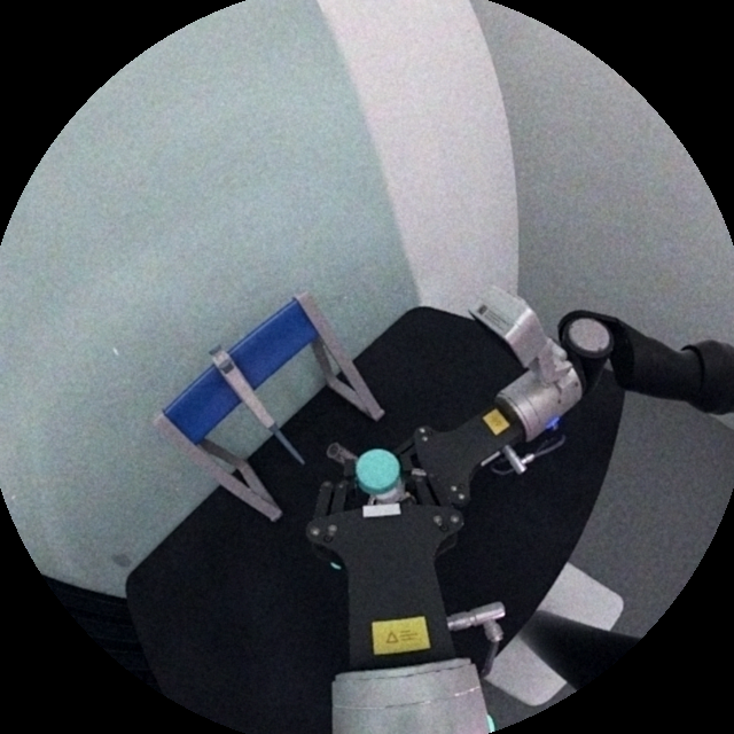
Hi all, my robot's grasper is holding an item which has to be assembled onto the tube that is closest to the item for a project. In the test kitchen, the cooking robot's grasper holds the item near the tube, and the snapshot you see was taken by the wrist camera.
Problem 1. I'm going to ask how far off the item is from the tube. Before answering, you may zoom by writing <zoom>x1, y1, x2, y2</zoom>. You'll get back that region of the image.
<zoom>330, 430, 450, 550</zoom>
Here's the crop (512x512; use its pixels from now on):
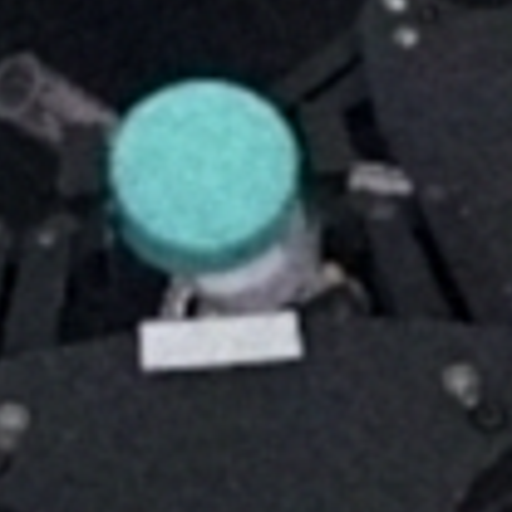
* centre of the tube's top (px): (227, 233)
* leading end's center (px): (203, 189)
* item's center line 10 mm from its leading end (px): (203, 170)
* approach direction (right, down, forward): [0.28, 0.67, 0.68]
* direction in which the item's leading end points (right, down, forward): [0.03, 0.69, 0.73]
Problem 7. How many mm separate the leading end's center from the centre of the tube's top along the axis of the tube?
Can't tell exactly at this size: roughly 10 to 35 mm. A closer look would help.
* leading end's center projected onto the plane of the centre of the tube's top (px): (239, 240)
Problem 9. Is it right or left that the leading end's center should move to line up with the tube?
left
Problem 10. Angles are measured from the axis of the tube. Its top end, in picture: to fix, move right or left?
left
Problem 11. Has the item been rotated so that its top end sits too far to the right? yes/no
yes
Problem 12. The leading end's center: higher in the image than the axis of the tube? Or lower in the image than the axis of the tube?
lower
